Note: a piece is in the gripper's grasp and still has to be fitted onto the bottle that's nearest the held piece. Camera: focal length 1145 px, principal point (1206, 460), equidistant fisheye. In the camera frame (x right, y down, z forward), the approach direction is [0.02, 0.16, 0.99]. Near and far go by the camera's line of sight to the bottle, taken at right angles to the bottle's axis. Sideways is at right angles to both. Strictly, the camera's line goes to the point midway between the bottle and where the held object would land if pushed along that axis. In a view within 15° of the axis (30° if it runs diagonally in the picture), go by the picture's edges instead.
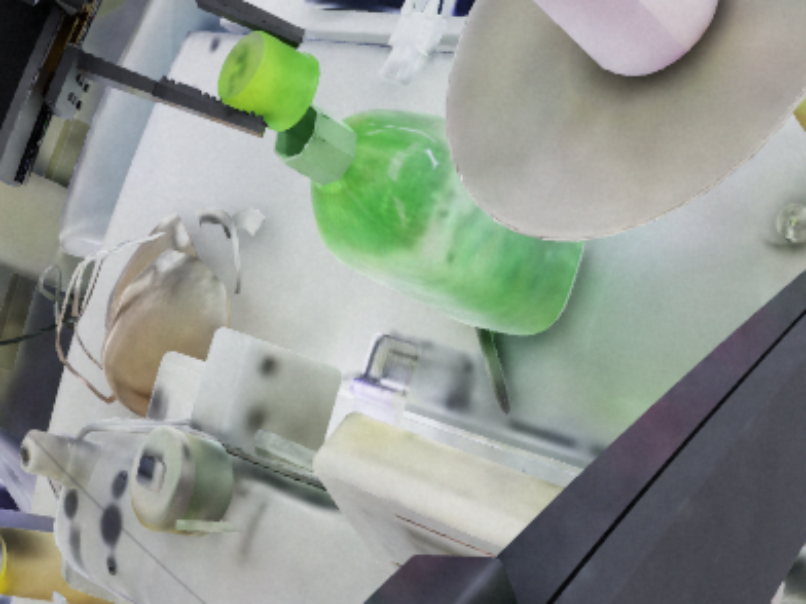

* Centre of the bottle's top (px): (295, 130)
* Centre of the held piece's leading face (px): (292, 92)
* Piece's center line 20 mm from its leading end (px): (263, 74)
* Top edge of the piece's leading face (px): (314, 55)
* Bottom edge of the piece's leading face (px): (271, 130)
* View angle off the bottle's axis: 53 degrees
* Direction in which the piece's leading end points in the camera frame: [0.04, 0.16, 0.99]
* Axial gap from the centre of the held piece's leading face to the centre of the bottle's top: 15 mm
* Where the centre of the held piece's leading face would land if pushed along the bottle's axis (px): (312, 106)
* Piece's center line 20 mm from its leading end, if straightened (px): (264, 74)

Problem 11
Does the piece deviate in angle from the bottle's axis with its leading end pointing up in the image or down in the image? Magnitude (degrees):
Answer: Up, 1 degree

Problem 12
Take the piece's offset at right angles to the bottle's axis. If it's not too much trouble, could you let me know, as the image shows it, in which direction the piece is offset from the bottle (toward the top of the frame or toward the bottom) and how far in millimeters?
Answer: Toward the top of the frame, 13 mm

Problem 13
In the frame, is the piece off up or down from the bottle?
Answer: up

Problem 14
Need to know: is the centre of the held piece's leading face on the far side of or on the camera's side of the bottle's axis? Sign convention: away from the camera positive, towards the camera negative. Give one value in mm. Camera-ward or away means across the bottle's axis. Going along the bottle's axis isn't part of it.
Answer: -2
